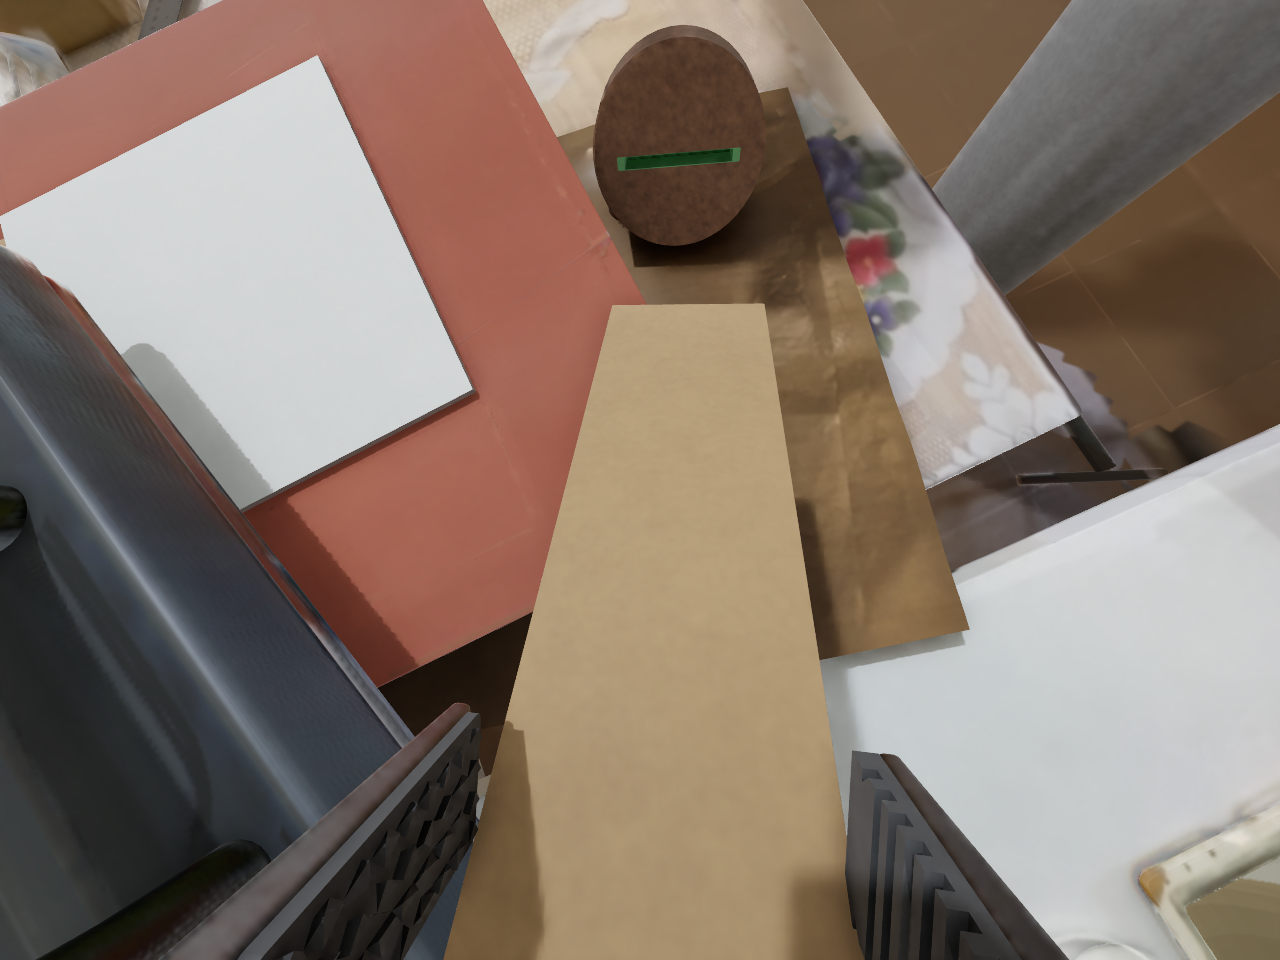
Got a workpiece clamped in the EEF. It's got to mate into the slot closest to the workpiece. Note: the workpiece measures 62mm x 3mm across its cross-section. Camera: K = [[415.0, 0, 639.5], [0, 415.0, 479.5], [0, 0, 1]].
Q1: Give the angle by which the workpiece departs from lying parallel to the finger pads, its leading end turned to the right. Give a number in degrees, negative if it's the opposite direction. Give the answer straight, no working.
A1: -1

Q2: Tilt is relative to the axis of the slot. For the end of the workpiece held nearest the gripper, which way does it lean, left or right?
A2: left

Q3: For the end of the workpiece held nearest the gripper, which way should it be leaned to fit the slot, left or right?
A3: right

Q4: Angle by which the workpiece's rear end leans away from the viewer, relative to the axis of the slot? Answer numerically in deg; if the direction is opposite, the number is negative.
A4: -5

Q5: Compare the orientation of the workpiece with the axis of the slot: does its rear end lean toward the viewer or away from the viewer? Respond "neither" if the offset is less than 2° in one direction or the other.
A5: Toward

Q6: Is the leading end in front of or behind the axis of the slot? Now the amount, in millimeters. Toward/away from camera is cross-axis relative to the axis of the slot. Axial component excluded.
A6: 0.4 mm behind
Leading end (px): [686, 307]
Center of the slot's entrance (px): [678, 159]
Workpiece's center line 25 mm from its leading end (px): [684, 343]
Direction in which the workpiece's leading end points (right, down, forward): [0.10, -0.79, 0.60]
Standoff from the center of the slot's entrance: 146.8 mm
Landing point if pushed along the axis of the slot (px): [678, 160]
